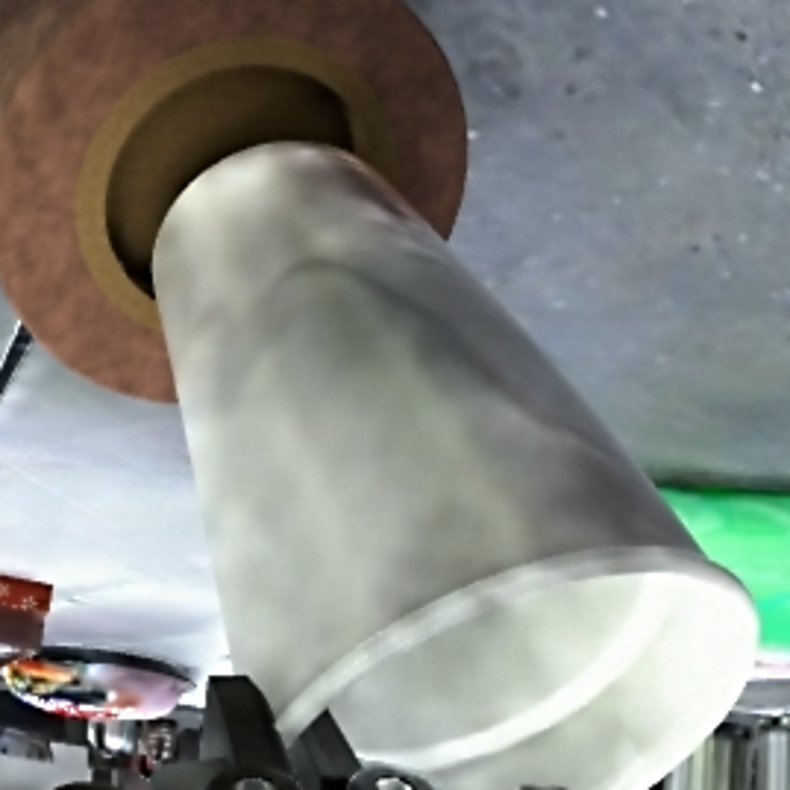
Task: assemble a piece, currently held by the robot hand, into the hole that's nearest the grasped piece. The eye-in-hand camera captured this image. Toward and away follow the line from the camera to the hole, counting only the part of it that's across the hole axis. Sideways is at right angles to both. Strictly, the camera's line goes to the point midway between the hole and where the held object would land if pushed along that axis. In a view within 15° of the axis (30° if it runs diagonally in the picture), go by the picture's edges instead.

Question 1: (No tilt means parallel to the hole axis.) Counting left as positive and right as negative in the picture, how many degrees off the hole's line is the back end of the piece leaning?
6°
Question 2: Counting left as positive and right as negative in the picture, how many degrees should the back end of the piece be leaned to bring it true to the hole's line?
-6°
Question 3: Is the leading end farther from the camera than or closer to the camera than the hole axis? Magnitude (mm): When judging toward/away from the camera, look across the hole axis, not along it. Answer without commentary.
17 mm farther
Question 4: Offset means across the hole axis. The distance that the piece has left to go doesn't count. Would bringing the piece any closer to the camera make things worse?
No
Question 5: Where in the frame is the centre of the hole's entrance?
[244, 198]
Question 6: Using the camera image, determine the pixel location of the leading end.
[278, 253]
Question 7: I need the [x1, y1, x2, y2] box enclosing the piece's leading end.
[151, 138, 398, 354]
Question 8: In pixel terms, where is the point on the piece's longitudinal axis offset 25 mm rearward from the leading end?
[308, 308]
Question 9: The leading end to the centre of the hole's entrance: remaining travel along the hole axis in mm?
3 mm
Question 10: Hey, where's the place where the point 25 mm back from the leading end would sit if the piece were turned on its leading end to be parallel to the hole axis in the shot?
[317, 302]
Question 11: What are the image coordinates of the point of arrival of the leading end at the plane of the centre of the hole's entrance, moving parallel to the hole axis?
[273, 246]
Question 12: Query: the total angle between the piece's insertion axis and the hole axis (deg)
6
